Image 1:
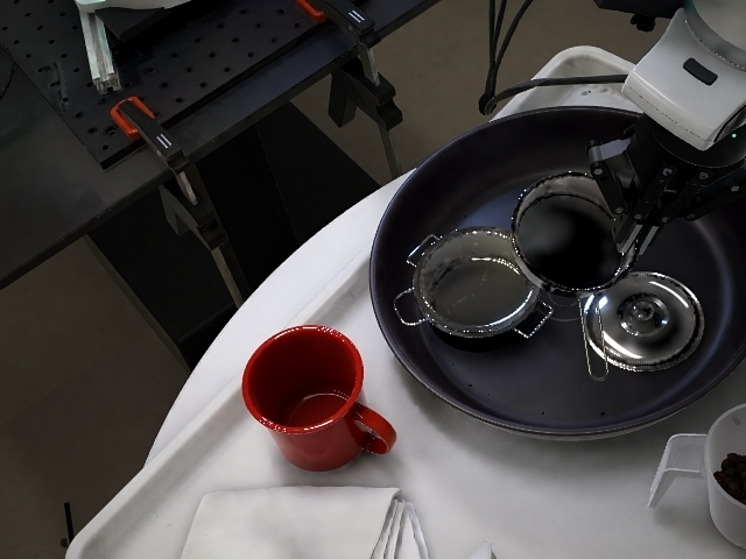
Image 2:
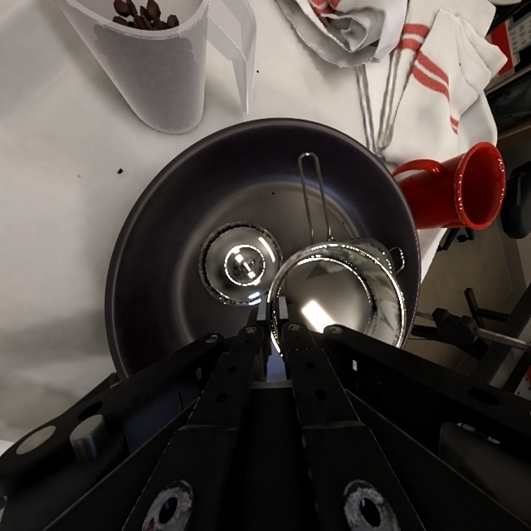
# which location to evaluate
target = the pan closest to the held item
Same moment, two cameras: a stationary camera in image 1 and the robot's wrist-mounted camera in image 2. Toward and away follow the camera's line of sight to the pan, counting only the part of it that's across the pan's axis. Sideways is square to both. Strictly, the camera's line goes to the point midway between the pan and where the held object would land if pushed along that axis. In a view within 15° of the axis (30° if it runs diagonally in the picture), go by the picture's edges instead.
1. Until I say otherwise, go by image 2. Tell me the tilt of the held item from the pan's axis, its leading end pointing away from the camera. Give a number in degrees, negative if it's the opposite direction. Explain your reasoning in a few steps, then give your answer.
If it were straight, the held item would be seen about 42° from end-on
It's seen about 23° from end-on
Its tail end leans 42 - 23 = 19° nearer to the camera, so its leading end points further from the camera
Answer: +19
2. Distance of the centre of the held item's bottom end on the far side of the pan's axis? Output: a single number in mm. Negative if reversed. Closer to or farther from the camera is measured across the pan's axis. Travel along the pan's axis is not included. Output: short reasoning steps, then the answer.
Image 2: leading end at (323, 306), pan at (312, 302)
Image 1: leading end at (568, 243), pan at (566, 255)
Let g be the gap along the axis, d the offset away from image 2's camera, and s the offset downward in image 2
s ≈ -1.1 mm
In image 2 it looks 8.9 mm out along the axis: 0.62 g + 0.78 d = 8.9
In image 1 it looks 2.0 mm across the axis (right is positive): -0.87 d + 0.5 s = 2.0
Solving: g = 18.0 mm, d = -2.9 mm
Answer: -2.9
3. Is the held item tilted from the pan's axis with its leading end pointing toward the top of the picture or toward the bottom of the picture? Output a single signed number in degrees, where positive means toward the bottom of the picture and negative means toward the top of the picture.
+4
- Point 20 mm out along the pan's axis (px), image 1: (565, 239)
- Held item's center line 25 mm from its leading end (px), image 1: (576, 231)
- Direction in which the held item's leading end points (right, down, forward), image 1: [-0.09, 0.36, 0.93]
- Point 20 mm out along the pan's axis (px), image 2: (326, 309)
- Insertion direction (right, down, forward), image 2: [-0.31, -0.10, 0.95]
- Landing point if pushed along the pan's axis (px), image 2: (311, 299)
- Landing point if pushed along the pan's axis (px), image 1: (569, 257)
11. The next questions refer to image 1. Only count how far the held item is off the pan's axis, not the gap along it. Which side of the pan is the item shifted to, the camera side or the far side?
The camera side, 2.4 mm.
